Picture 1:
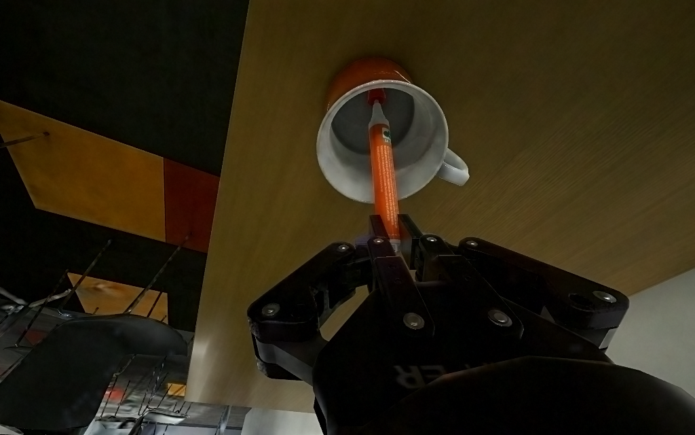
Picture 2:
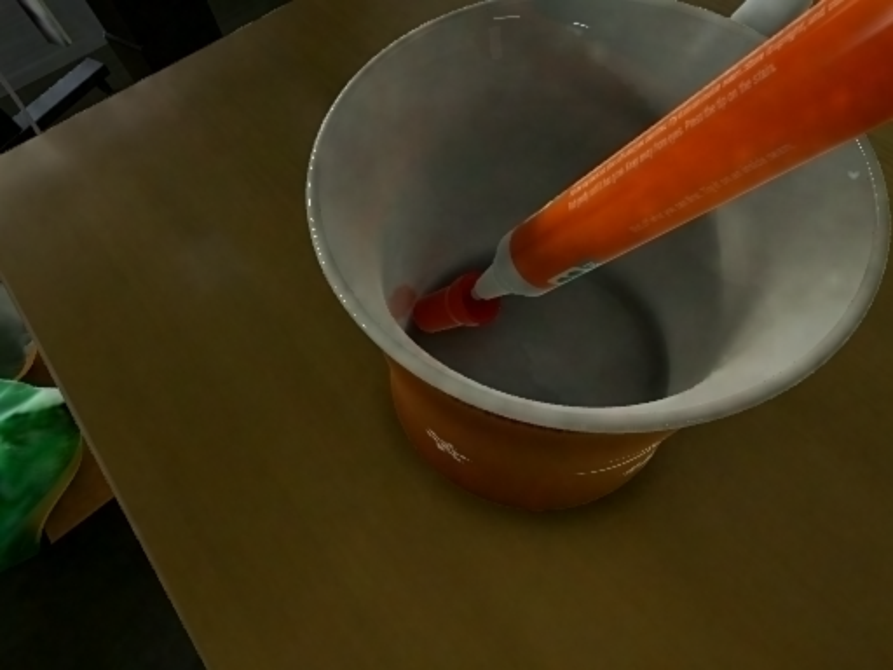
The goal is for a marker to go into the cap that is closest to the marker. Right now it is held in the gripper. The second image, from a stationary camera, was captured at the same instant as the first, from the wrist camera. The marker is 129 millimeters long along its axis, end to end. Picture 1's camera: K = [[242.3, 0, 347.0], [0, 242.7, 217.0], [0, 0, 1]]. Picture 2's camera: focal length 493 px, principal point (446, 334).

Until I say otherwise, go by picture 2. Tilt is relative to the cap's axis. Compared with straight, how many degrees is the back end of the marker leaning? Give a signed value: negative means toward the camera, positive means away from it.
-7°
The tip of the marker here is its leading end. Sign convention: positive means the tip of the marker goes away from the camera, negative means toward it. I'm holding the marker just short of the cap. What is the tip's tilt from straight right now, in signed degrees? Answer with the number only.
7
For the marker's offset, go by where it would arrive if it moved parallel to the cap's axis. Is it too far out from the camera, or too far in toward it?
Too far in toward the camera, 2.0 mm.
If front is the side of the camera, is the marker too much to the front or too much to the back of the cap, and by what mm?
Too much to the front, 2.0 mm.
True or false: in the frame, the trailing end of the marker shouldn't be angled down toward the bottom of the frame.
False
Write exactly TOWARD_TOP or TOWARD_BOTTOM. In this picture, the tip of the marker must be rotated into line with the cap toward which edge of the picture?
TOWARD_TOP
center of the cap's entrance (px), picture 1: (376, 101)
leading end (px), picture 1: (376, 100)
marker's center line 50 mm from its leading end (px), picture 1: (381, 151)
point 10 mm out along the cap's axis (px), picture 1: (377, 112)
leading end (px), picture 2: (475, 294)
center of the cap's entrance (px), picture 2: (479, 297)
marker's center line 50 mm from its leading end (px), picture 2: (601, 217)
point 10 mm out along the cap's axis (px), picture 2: (502, 290)
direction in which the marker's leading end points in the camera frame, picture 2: [-0.43, 0.23, 0.87]
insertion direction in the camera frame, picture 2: [-0.57, 0.13, 0.81]
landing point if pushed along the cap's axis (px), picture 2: (473, 295)
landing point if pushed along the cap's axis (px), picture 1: (376, 99)
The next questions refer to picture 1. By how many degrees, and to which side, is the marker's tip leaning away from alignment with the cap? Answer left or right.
2 degrees, left
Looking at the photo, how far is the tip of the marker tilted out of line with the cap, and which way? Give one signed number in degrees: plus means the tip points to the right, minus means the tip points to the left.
-2°
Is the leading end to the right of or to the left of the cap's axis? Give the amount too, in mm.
left, 0.3 mm
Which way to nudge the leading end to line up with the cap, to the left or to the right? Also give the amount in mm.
right, 0.3 mm
